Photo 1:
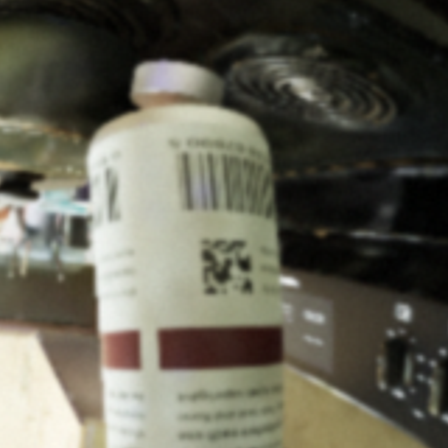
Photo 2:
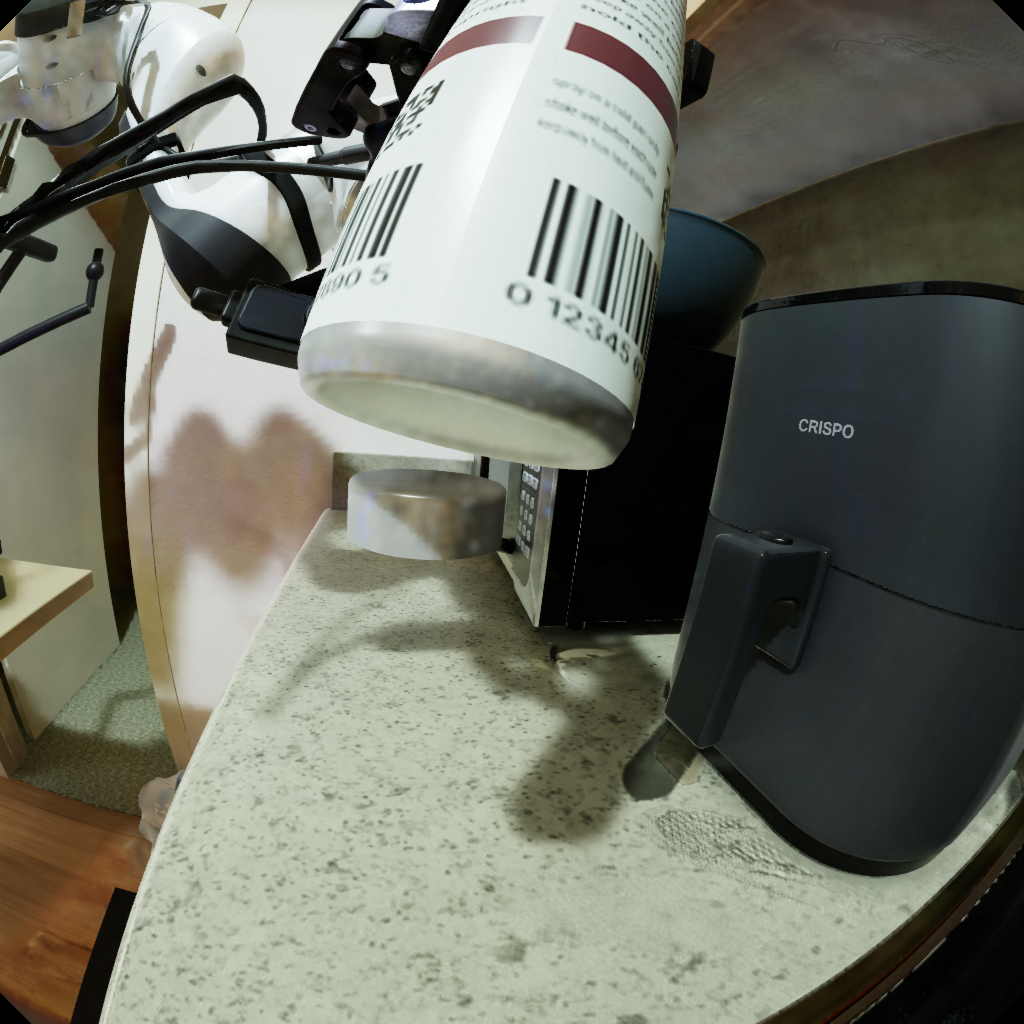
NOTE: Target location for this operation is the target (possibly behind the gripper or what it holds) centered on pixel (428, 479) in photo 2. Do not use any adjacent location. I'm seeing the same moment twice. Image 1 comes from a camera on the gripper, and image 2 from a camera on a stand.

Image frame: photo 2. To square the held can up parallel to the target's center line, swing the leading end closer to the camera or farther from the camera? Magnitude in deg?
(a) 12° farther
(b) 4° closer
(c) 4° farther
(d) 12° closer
a
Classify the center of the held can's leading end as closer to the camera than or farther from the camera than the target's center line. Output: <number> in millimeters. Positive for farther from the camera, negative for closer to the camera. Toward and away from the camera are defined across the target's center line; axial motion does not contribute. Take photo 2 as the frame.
-3
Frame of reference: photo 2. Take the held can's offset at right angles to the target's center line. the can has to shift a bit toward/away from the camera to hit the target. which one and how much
away, 3 mm
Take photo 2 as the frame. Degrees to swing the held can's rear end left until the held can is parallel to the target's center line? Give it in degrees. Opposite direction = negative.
+9
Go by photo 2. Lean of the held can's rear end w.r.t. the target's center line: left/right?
right
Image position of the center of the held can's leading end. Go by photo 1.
[176, 137]
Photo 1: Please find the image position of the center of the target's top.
[175, 106]
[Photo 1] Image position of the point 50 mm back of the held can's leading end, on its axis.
[189, 298]
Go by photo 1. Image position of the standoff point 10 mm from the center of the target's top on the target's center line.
[170, 137]
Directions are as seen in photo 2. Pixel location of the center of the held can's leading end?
[455, 430]
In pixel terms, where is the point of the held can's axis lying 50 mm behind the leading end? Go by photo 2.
[526, 180]
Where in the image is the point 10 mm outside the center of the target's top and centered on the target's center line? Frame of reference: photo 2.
[433, 418]
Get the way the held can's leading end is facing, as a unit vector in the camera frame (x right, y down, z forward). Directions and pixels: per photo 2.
[-0.23, 0.97, -0.03]
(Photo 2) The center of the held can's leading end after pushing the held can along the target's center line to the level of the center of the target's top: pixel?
[450, 484]
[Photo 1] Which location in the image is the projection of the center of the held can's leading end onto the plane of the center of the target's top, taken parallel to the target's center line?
[180, 112]
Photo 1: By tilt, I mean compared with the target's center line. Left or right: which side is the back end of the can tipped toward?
Right
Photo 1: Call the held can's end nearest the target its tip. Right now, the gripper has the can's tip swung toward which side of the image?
Left
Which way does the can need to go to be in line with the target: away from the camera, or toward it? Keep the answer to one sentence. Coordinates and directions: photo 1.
It needs to go toward the camera.
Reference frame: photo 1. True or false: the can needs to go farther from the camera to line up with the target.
False
